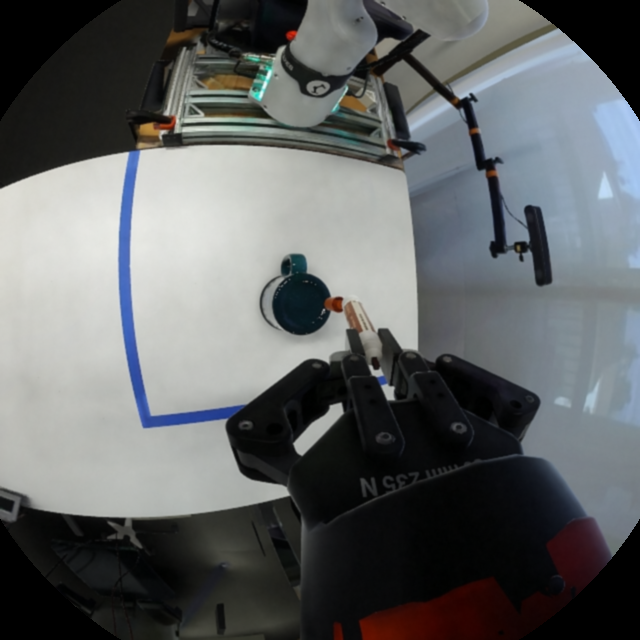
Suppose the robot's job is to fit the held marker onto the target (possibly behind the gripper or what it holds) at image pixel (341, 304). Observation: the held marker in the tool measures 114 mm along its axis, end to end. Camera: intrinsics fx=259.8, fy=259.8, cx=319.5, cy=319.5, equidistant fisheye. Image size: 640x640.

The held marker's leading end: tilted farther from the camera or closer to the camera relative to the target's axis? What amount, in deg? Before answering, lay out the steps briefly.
Leading end at (351, 303)
50 mm back along its center line: (359, 324)
If it were straight, that would be at (383, 305)
The difference has a component of 18.4 px closer to the camera
At about 1.06 px/mm, that's 18.4 / 1.06 = 17.4 mm
Its rear end leans asin(17.4 / 50) = 20° that way, so its leading end points farther from the camera
Answer: farther, 20°
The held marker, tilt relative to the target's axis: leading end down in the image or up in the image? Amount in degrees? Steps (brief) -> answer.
Leading end at (351, 303)
50 mm back along its center line: (359, 324)
If it were straight, that would be at (383, 305)
The difference has a component of 19.8 px down in the image
At about 1.3 px/mm, that's 19.8 / 1.3 = 15.2 mm
Its rear end leans asin(15.2 / 50) = 18° that way, so its leading end points up in the image
Answer: up, 18°
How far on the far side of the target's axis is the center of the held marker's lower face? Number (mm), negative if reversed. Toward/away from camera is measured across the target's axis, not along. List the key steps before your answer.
Leading end at (351, 303), target at (341, 304)
Gap along the axis ≈ 33.9 mm
Pushed straight on, it lands at (335, 302)
Its miss has a component of 6.6 px closer to the camera
Scale that way ≈ 0.83 px/mm
Offset = 6.6 / 0.83 = 8.0 mm
Answer: -8.0
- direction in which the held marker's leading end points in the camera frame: [-0.02, -0.37, 0.93]
